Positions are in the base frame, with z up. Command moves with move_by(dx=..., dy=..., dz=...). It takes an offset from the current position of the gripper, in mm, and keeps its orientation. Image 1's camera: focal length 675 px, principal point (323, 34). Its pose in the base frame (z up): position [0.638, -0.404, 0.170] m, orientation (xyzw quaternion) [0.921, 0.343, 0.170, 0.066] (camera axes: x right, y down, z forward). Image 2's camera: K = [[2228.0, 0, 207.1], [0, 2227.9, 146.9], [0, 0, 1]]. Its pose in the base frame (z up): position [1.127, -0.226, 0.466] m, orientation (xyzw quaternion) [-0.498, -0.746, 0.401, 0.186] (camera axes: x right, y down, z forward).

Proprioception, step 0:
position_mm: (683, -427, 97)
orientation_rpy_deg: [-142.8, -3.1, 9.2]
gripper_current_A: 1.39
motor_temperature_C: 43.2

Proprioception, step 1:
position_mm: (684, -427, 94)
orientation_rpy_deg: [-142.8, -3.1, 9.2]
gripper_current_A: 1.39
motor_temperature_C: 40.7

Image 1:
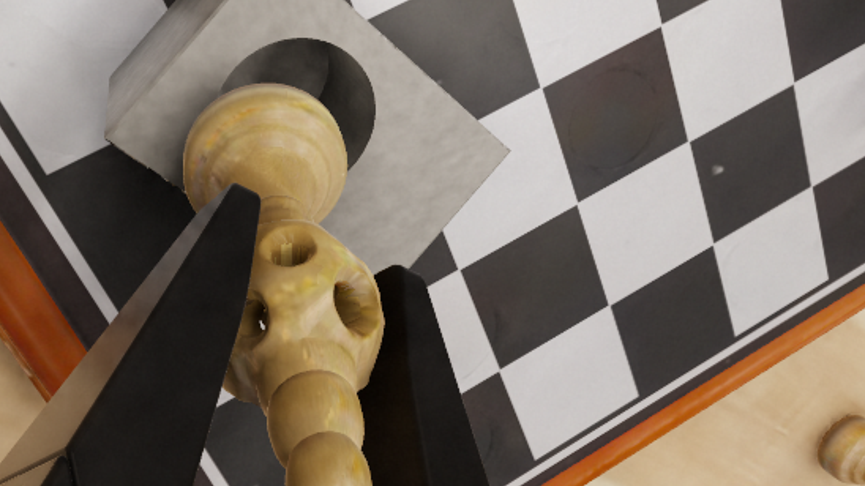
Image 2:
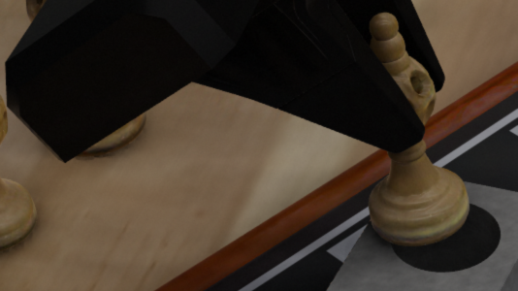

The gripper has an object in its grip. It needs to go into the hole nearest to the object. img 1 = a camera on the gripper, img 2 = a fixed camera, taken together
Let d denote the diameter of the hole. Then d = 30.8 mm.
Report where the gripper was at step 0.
(683, -427, 97)
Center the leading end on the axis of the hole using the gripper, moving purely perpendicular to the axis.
move_by(dx=2, dy=8, dz=0)
